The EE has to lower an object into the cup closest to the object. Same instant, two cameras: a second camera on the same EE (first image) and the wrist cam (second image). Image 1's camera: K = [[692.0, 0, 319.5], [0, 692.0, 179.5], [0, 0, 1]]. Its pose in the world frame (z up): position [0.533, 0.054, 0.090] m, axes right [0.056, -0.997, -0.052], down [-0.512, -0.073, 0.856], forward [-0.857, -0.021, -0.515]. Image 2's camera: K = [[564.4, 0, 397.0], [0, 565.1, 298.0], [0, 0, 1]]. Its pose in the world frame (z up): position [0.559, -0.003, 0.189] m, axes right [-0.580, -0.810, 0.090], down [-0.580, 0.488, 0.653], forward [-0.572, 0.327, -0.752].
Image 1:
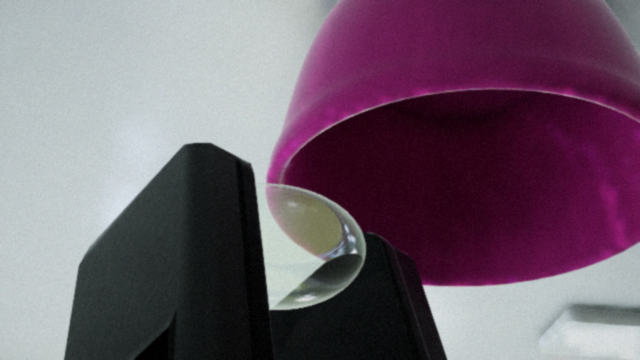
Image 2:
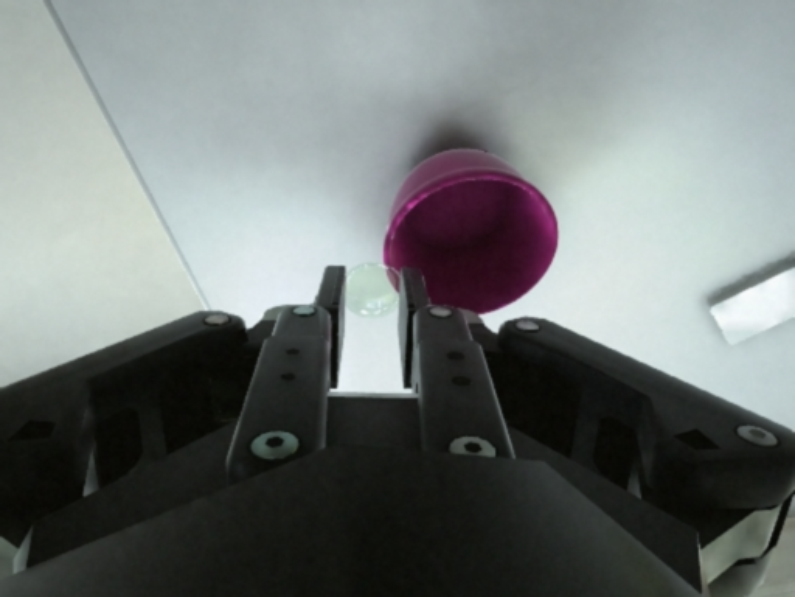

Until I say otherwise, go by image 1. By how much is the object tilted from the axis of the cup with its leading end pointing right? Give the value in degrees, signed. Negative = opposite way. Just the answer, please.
-1
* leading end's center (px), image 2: (372, 285)
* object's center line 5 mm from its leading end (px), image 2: (372, 295)
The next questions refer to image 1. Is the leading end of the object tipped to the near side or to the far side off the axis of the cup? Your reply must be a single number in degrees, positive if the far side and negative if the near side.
6
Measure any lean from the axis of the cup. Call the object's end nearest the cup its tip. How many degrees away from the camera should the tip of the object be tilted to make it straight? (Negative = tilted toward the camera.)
-6°
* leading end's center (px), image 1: (273, 227)
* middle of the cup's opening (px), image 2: (471, 253)
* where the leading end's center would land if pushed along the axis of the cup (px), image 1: (285, 109)
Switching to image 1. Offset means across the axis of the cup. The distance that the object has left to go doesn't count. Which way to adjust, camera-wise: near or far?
Far.
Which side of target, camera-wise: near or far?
Near.
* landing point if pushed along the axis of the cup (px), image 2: (369, 255)
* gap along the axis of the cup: 15.5 mm
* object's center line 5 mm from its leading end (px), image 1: (269, 268)
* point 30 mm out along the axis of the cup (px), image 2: (490, 314)
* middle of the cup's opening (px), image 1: (467, 209)
